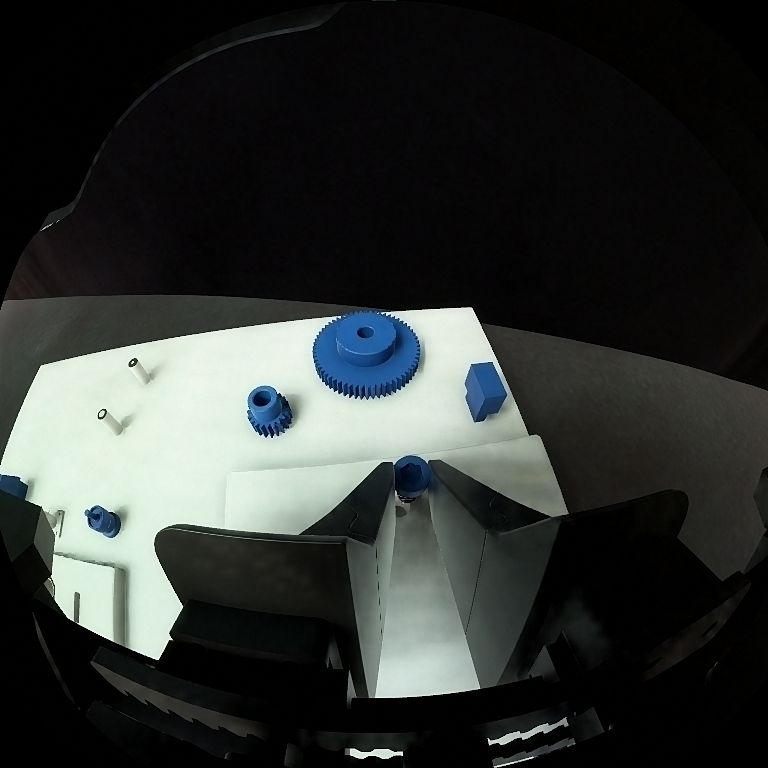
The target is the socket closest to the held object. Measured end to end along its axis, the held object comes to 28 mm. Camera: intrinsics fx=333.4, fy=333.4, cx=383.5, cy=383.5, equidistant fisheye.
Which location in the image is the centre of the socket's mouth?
[398, 506]

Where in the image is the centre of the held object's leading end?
[407, 493]

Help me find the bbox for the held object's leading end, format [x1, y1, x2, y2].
[396, 483, 417, 503]

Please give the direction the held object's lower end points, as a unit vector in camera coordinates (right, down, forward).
[0.01, 0.53, 0.85]

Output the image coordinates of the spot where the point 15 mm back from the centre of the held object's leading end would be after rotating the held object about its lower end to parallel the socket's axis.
[410, 480]

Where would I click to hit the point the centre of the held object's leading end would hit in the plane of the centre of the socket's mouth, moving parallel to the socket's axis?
[405, 498]

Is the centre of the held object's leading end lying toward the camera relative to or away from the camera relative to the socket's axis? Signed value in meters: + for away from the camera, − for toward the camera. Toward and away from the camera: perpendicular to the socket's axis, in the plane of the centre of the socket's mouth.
+0.004

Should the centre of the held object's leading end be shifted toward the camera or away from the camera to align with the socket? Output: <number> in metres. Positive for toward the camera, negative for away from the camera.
+0.004

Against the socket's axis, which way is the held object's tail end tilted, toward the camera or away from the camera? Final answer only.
toward

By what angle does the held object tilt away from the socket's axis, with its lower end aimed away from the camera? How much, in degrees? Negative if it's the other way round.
+6

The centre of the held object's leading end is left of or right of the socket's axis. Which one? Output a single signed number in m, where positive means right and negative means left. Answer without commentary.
+0.002
